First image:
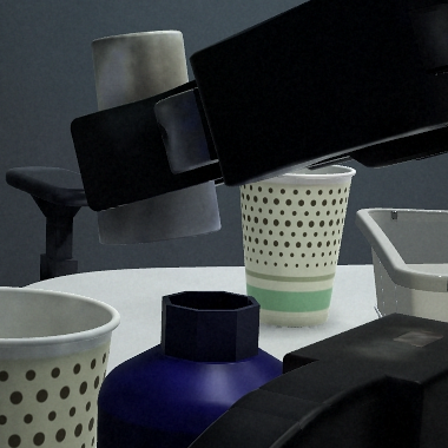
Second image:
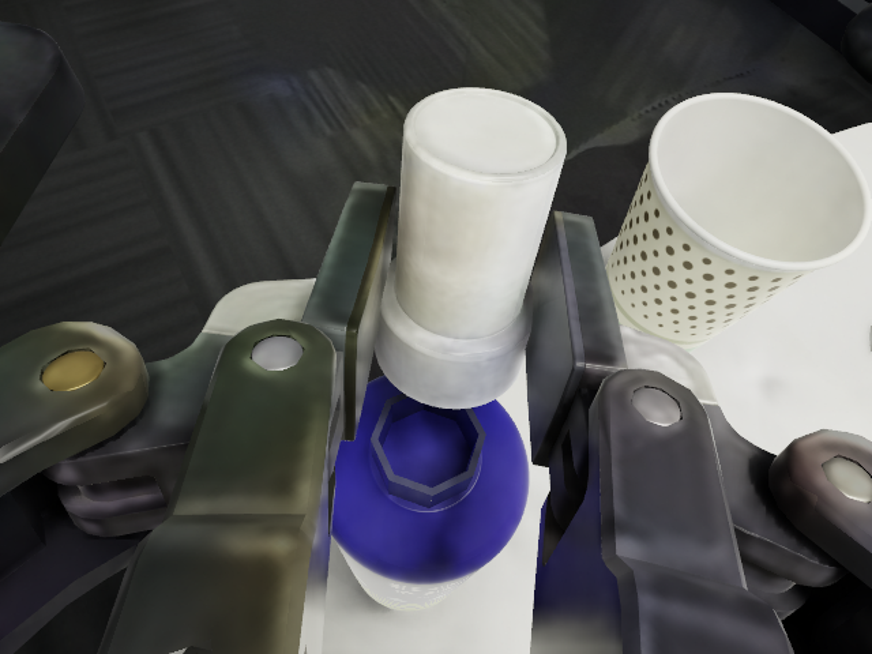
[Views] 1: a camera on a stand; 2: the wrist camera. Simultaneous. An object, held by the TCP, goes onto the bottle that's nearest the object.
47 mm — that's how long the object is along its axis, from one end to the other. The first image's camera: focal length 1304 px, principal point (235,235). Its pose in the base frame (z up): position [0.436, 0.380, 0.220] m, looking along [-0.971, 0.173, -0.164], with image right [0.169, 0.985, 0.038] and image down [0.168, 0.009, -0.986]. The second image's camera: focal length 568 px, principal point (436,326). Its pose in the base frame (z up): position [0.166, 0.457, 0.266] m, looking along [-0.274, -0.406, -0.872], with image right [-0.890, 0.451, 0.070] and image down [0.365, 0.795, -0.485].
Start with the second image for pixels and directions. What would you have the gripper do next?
Tilt the object's top 10° to the near side, pivoting on its lower end. Move the object 14 mm to the near side. Then guide it straight on.

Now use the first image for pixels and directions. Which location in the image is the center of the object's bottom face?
(160,236)

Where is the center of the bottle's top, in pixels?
(210,300)

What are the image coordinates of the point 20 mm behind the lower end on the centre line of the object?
(150,151)

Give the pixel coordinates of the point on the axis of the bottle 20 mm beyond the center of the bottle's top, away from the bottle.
(213,215)

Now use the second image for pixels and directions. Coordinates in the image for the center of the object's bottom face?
(449,345)

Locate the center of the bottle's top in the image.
(428,436)

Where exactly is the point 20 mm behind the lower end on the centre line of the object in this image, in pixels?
(462,273)

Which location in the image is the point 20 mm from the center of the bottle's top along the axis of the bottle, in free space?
(435,399)

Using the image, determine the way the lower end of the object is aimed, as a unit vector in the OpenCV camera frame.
[-0.09, 0.62, 0.78]

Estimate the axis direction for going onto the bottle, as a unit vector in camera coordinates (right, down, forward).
[-0.07, 0.49, 0.87]

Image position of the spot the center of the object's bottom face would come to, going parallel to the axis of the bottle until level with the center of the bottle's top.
(443,374)

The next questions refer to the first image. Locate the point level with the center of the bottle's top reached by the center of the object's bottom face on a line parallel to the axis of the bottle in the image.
(159,292)
